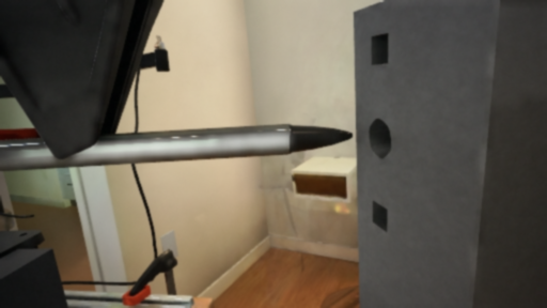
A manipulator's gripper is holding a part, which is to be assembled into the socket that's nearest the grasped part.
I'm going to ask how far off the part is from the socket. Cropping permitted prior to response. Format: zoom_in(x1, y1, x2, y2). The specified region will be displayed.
zoom_in(210, 10, 430, 230)
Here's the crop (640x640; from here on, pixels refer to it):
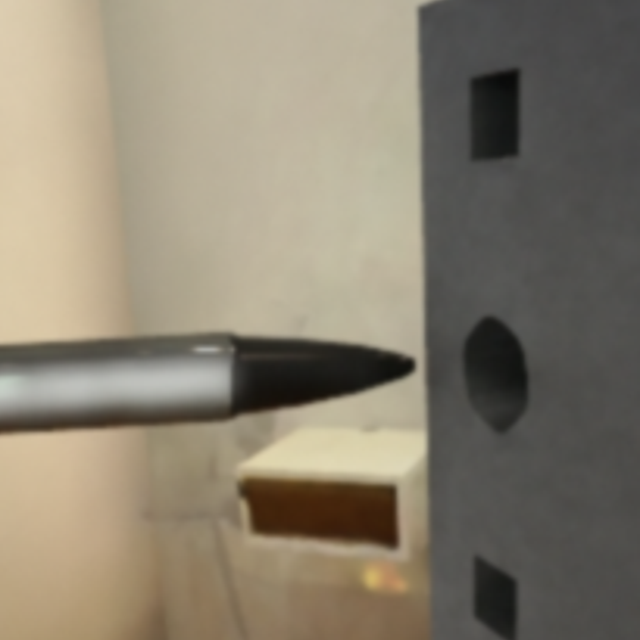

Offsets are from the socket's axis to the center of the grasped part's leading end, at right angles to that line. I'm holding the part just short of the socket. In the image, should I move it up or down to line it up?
down

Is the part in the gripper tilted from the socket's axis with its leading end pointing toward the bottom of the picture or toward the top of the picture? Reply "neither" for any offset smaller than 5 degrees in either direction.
down

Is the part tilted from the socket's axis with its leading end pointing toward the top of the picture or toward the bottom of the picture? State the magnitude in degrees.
down, 6 degrees

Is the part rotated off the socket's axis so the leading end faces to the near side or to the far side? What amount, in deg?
near side, 14 degrees

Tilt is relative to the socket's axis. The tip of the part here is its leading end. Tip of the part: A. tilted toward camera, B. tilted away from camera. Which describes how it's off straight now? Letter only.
A
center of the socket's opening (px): x=494, y=375
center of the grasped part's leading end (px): x=413, y=365
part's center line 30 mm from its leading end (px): x=122, y=380
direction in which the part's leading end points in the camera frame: [1.00, -0.05, 0.02]
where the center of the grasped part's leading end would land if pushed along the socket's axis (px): x=487, y=354
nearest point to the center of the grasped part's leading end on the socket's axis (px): x=419, y=387
